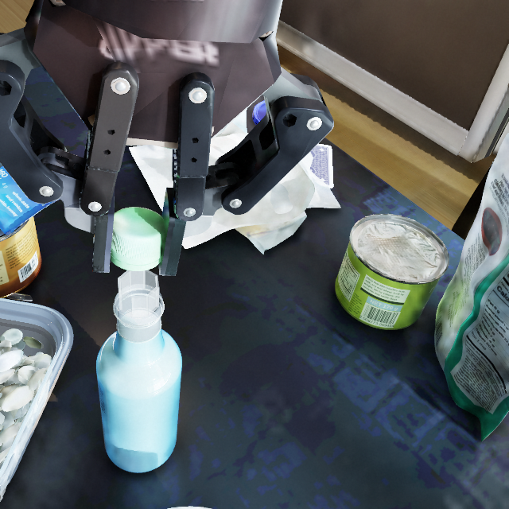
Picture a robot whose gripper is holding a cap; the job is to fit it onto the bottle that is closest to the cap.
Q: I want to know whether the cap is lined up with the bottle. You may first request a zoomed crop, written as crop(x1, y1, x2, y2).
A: crop(90, 210, 210, 330)
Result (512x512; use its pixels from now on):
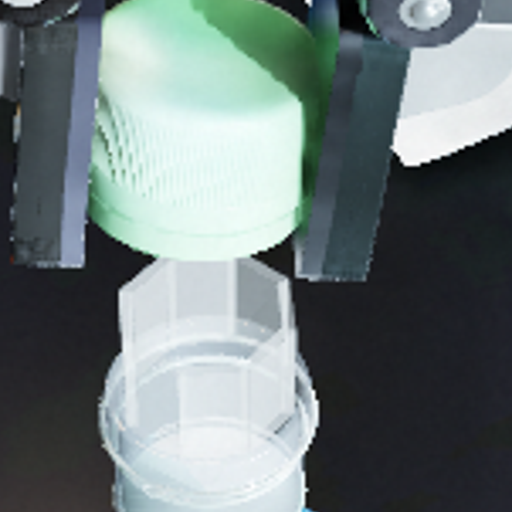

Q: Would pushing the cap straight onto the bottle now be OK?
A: No. Tilt the cap's top 5 degrees left and 6 degrees towards the camera, pivoting on its leading end. Shift the cap 1.6 mm towards the camera. Then push it straight on.
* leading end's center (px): x=193, y=188
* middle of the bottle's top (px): x=207, y=310
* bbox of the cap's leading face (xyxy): [76, 118, 307, 262]
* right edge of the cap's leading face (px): x=308, y=194
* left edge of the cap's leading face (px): x=75, y=181
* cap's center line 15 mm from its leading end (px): x=204, y=78
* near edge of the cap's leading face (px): x=195, y=262
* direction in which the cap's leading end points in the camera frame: [-0.21, 0.78, 0.60]
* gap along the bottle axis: 18.1 mm
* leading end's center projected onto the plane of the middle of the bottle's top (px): x=195, y=300
